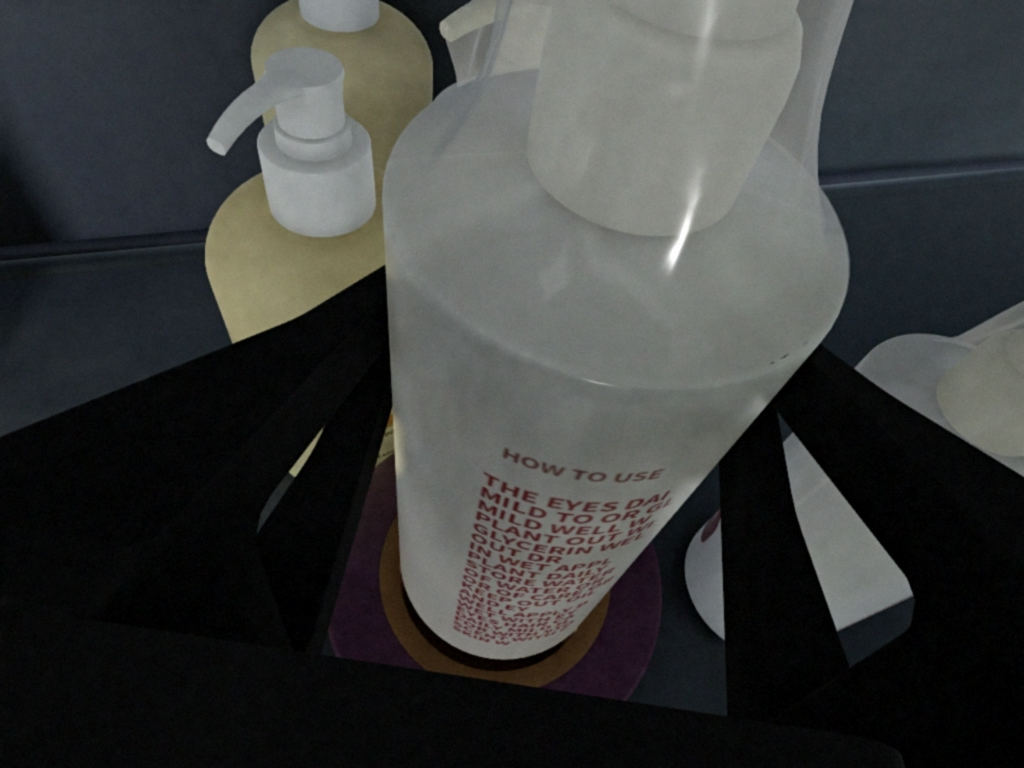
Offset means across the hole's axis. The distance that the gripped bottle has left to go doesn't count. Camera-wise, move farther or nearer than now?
Farther
